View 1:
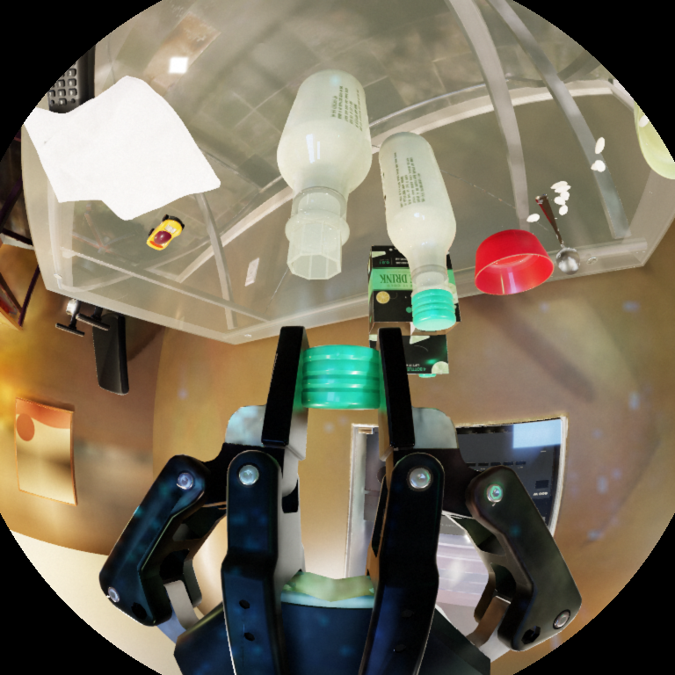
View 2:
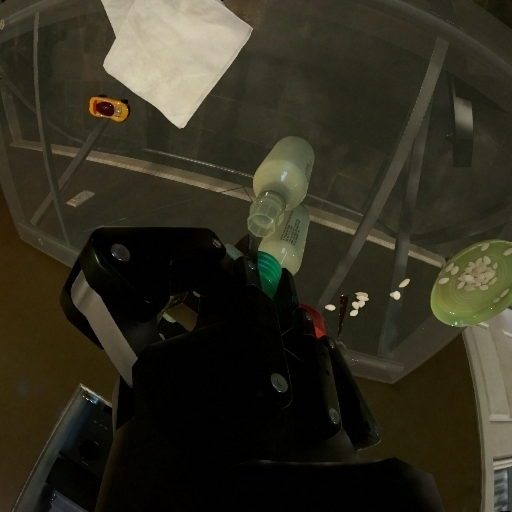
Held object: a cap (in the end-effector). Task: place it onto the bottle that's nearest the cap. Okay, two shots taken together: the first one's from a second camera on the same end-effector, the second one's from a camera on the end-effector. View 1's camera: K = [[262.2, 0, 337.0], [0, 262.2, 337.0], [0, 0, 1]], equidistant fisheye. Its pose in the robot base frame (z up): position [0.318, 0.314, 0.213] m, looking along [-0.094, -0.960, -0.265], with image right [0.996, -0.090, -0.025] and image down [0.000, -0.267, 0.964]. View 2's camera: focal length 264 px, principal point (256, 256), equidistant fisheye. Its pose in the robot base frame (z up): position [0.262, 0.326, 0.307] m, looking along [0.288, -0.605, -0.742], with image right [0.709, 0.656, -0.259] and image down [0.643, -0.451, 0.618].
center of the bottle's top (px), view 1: (314, 267)
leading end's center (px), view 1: (342, 353)
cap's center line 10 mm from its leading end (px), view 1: (341, 384)
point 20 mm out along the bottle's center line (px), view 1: (311, 318)
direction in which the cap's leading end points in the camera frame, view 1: [0.02, -0.96, 0.26]
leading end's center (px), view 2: (260, 267)
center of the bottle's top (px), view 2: (261, 225)
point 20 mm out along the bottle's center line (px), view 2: (253, 243)
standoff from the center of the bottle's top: 31.7 mm
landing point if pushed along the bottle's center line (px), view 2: (272, 236)
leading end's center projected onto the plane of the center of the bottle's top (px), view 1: (343, 266)
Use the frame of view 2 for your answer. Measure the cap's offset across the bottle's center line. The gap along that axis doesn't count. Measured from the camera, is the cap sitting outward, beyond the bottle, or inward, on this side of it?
Outward
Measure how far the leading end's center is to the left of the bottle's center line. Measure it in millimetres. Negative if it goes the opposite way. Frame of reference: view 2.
-9.5
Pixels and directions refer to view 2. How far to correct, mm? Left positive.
9.5 mm
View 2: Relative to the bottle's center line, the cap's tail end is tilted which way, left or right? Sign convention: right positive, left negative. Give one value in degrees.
0
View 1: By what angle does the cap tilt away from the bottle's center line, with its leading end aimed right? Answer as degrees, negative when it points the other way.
0
